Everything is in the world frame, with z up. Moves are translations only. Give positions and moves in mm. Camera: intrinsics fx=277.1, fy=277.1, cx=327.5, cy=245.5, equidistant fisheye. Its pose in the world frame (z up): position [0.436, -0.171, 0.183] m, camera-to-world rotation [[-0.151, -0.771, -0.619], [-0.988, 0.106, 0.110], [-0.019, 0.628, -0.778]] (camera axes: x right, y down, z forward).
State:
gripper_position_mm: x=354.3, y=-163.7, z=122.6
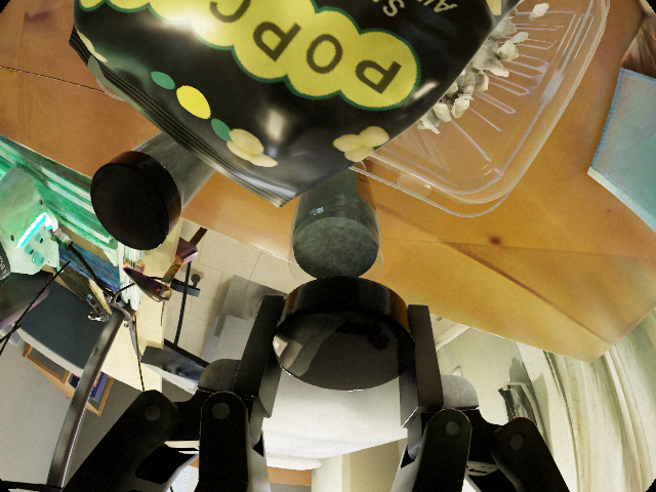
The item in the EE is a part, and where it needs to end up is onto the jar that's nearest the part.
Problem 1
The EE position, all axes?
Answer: x=354.3, y=-163.7, z=122.6
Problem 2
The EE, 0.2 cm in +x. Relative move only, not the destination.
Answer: x=2.0, y=0.0, z=0.0
